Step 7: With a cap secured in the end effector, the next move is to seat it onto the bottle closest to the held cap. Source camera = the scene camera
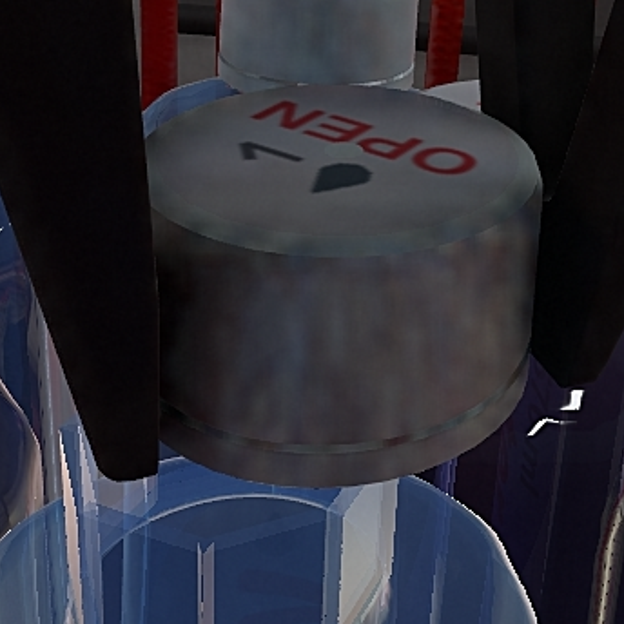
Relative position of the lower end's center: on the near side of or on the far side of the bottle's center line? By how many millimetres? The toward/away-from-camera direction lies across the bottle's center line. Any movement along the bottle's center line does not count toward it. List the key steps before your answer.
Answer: Lower end at [336, 361], bottle at [234, 429]
Gap along the axis ≈ 4.7 mm
Pushed straight on, it lands at [334, 407]
Its miss has a component of 17.3 px to the far side
Scale that way ≈ 7.72 px/mm
Offset = 17.3 / 7.72 = 2.2 mm
Answer: 2.2 mm to the far side
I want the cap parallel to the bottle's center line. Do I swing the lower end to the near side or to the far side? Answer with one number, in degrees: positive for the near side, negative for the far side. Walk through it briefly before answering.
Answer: Lower end at [336, 361]
10 mm back along its center line: [340, 257]
If it were straight, that would be at [341, 258]
The difference has a component of 1.4 px to the far side
At about 6.52 px/mm, that's 1.4 / 6.52 = 0.2 mm
Its upper end leans asin(0.2 / 10) = 1° that way, so its lower end points to the near side
Answer: -1
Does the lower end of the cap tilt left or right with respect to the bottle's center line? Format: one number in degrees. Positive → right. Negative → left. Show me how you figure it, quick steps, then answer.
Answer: Lower end at [336, 361]
10 mm back along its center line: [340, 257]
If it were straight, that would be at [341, 258]
The difference has a component of 1.2 px left
At about 12.71 px/mm, that's 1.2 / 12.71 = 0.1 mm
Its upper end leans asin(0.1 / 10) = 1° that way, so its lower end points right
Answer: 1
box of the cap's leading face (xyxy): [131, 263, 527, 492]
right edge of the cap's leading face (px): [525, 353]
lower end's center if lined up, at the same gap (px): [234, 382]
